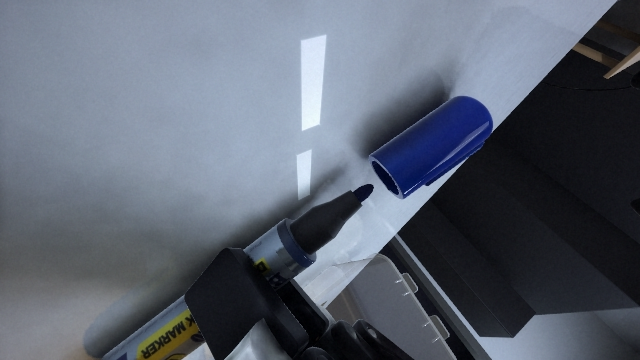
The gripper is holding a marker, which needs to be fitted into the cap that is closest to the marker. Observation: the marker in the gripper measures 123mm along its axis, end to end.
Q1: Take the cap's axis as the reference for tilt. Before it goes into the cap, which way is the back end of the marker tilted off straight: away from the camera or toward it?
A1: The back end is tilted 4° away from the camera.

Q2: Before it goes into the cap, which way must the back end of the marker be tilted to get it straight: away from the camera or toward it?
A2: The back end must be tilted 4° toward the camera.

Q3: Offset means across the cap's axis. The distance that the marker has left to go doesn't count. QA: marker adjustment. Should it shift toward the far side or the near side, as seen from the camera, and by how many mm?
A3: Near side, 3.1 mm

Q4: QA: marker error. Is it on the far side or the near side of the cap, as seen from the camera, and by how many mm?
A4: Far side, 3.1 mm
